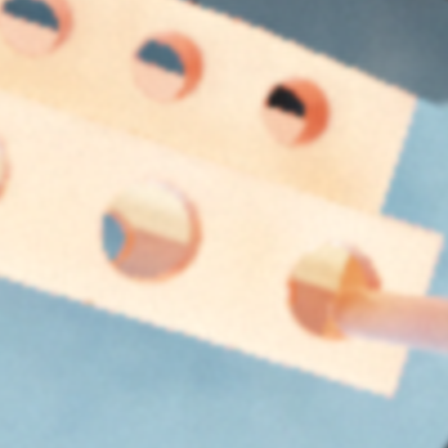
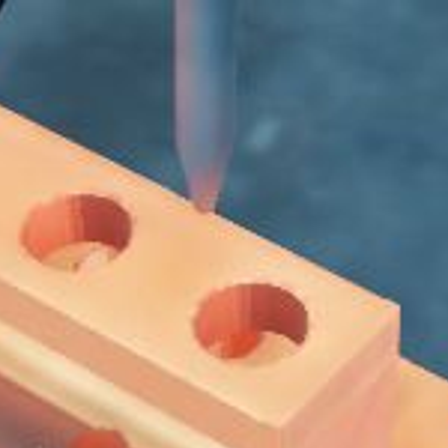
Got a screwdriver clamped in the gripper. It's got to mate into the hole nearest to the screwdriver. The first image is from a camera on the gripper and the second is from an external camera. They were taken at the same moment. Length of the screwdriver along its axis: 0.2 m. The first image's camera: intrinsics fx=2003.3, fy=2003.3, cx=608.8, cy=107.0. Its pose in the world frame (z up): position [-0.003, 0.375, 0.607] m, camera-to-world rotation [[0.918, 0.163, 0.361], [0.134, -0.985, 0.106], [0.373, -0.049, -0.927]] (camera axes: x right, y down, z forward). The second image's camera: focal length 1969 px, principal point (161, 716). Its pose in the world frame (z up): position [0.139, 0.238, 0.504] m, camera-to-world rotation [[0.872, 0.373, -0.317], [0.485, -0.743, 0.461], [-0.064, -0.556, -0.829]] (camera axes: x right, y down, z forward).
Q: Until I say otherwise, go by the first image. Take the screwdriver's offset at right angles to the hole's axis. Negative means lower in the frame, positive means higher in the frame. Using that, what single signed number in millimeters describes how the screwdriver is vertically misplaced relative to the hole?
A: -1.5 mm

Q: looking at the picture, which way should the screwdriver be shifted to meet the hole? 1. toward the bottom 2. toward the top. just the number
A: 2

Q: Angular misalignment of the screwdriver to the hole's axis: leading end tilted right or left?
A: Left

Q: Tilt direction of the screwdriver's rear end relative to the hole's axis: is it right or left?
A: Right

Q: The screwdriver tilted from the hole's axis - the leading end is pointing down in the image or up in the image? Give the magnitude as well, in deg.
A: 0 degrees

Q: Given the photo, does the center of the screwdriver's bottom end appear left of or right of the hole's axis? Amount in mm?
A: Left, 4.2 mm

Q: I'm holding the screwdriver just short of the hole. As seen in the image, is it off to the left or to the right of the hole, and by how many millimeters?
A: To the left, 4.2 mm
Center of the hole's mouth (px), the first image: (335, 291)
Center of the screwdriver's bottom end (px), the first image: (334, 309)
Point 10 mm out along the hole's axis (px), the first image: (354, 294)
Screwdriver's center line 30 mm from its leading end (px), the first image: (419, 322)
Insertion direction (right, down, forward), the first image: [-0.37, 0.05, 0.93]
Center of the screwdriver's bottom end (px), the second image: (203, 207)
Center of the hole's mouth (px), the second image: (251, 321)
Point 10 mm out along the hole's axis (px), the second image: (249, 253)
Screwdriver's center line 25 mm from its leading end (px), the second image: (207, 2)
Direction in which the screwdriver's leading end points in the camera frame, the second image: [0.01, 0.54, 0.84]
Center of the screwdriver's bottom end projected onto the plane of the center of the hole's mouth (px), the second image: (210, 323)
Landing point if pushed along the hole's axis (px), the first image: (303, 303)
